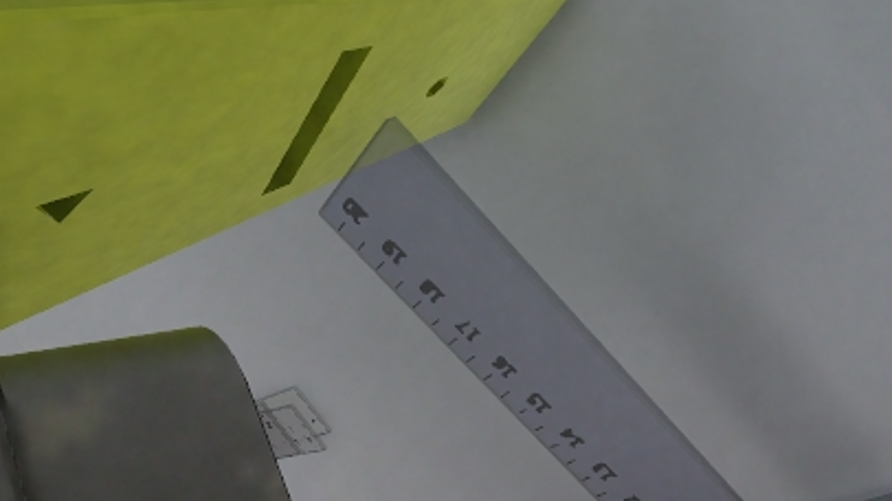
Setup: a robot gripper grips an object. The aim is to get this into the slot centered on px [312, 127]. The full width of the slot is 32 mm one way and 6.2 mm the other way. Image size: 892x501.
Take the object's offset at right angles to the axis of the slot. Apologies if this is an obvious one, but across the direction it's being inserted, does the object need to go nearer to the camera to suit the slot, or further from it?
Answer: nearer

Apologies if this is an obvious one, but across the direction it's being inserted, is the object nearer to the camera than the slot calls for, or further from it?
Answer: further

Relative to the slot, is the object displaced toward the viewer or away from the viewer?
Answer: Away from the viewer
